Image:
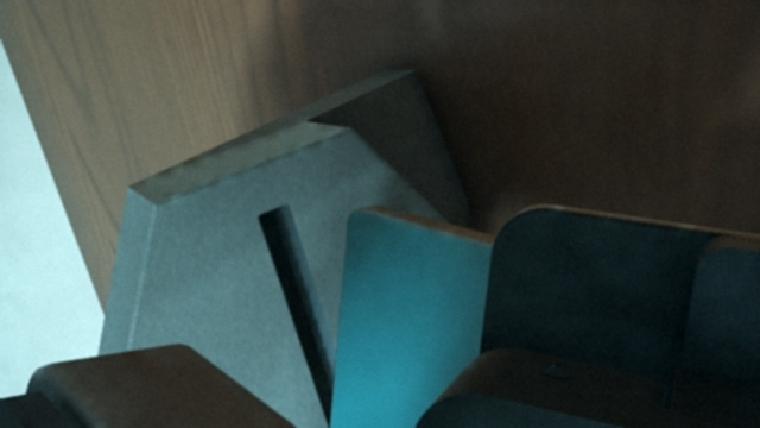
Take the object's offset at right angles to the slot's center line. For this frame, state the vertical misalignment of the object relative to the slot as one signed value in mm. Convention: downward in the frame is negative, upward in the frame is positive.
+3.8 mm
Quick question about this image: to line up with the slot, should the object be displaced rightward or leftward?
It should be displaced rightward.
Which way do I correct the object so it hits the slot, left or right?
right
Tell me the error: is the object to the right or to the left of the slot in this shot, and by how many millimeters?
To the left, 0.7 millimeters
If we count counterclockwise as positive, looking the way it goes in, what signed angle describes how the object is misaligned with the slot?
-21°
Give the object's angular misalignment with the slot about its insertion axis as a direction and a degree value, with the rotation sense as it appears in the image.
clockwise 21 deg
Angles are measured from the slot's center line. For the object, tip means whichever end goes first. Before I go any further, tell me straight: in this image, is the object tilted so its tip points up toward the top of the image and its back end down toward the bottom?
Yes
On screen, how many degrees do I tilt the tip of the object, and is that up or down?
4°, down
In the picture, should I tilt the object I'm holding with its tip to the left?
No
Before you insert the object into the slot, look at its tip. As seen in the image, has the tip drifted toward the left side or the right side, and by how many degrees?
The left side, 18 degrees
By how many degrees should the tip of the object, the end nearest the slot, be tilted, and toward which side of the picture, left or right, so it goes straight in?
18° to the right
